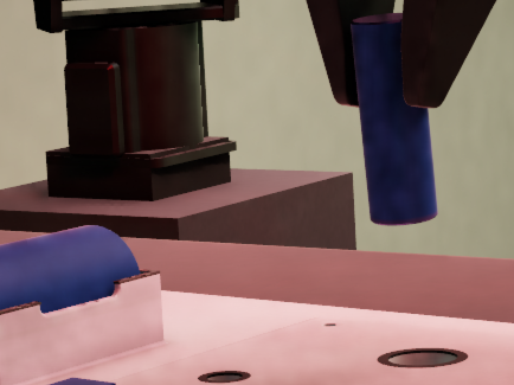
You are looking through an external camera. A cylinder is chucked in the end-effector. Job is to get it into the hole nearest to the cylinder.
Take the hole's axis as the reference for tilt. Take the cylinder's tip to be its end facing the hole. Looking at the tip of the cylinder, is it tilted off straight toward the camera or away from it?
Away

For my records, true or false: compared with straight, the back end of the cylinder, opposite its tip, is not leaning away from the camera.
True

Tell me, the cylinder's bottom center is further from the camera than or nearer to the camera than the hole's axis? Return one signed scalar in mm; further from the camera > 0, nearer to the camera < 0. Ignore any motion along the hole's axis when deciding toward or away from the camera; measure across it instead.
-1.3

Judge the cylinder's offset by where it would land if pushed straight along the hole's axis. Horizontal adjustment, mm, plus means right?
2.9 mm

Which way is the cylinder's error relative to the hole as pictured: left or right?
Left

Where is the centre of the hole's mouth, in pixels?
(422, 357)

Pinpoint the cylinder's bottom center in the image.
(404, 218)

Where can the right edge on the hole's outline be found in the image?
(458, 356)

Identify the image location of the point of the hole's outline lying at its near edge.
(422, 365)

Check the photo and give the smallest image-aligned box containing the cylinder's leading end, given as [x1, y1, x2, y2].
[370, 210, 438, 226]

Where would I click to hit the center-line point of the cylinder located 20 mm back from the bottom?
(396, 137)

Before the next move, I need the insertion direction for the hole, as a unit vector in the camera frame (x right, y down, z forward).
[0.05, 0.99, 0.13]

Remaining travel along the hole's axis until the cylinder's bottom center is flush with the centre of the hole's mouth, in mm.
34.7 mm

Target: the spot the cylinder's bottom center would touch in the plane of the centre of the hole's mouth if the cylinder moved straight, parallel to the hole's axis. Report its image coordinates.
(410, 359)

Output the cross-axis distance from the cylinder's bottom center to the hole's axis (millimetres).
3.2
